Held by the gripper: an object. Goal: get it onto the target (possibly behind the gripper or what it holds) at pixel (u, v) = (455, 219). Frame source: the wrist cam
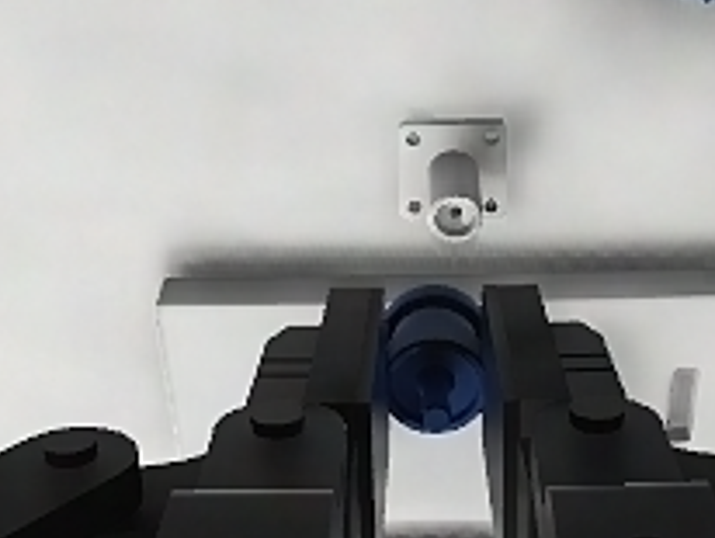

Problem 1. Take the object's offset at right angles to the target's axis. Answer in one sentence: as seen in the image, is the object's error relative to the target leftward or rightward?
Its error is leftward.
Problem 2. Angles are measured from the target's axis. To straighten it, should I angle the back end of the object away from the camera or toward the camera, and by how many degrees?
Away from the camera, 9 degrees
